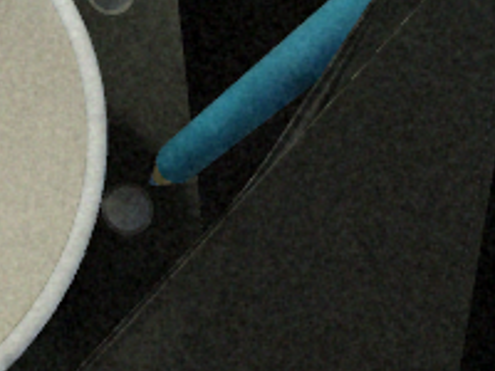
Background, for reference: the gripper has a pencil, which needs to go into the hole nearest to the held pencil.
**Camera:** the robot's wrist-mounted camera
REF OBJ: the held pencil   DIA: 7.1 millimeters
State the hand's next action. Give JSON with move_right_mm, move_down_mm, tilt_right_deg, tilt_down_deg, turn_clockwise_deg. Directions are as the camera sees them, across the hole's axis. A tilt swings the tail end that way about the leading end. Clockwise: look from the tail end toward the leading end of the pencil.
{"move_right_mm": 0.7, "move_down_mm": -0.1, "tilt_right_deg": 3, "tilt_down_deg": -4, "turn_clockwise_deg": 0}
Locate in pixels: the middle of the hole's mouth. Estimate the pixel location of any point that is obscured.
(127, 208)
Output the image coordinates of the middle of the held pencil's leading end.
(152, 182)
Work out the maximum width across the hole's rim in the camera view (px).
44 px
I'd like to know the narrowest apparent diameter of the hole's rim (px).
41 px
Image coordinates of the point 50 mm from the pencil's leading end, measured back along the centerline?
(248, 103)
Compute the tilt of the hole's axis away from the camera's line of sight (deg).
24°
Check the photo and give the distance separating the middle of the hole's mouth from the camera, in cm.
27.2 cm
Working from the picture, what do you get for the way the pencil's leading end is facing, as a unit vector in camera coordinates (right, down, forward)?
[-0.38, 0.43, 0.82]
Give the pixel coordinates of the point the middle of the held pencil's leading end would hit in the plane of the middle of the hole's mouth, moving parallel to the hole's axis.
(123, 208)
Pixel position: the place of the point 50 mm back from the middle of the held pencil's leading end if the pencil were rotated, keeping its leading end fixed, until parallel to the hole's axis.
(265, 81)
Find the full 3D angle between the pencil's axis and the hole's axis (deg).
5°
